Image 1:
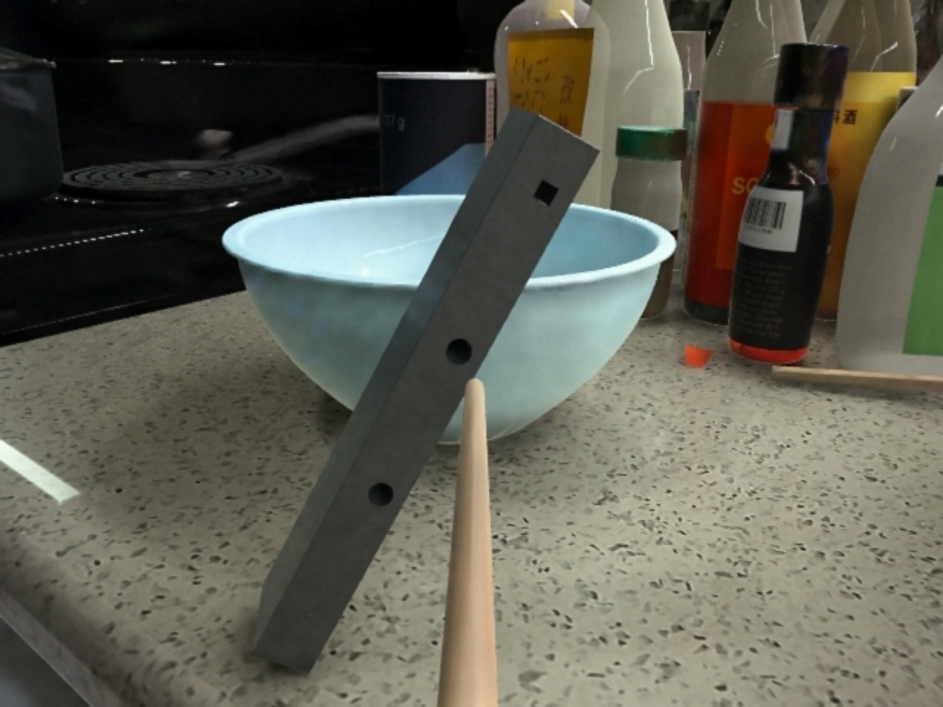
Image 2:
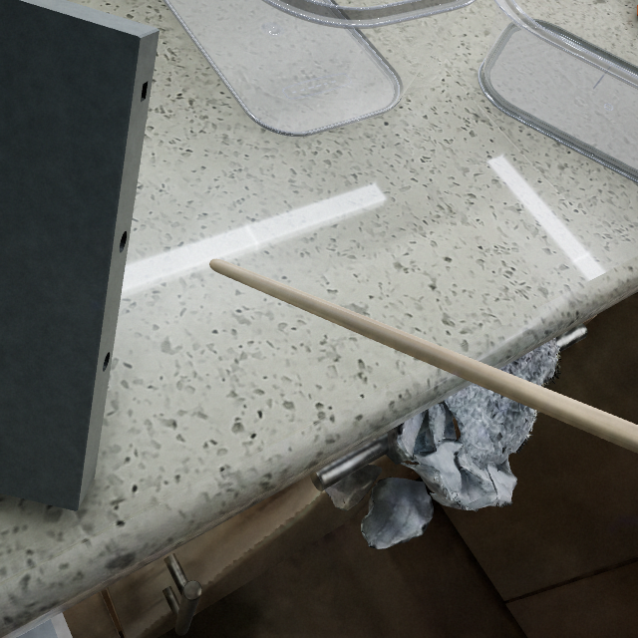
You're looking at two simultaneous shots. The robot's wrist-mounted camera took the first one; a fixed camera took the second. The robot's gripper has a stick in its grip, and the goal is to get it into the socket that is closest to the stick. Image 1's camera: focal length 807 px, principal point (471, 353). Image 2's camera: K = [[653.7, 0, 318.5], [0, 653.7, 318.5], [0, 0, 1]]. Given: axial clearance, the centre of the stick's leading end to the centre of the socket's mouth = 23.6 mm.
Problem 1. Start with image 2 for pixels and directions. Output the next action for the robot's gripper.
Tilt the stick's rear end 7° up in the image and 5° farther from the camera, pivoting on its leading end. Move the stick 1 mm down in the image and 1 mm farther from the camera. Then slide it straight in.
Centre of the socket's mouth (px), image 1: (459, 351)
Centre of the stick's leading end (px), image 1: (474, 384)
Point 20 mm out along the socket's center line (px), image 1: (471, 384)
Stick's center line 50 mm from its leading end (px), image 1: (471, 515)
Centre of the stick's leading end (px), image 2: (210, 262)
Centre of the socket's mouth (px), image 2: (123, 241)
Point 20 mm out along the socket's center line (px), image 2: (196, 262)
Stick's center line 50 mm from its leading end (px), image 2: (383, 333)
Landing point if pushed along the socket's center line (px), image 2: (123, 238)
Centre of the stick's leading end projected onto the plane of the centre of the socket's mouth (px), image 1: (459, 345)
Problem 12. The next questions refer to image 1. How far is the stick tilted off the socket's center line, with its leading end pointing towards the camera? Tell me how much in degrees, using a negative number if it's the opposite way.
-3
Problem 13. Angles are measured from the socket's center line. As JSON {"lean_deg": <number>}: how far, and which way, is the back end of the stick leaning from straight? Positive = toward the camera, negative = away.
{"lean_deg": 3}
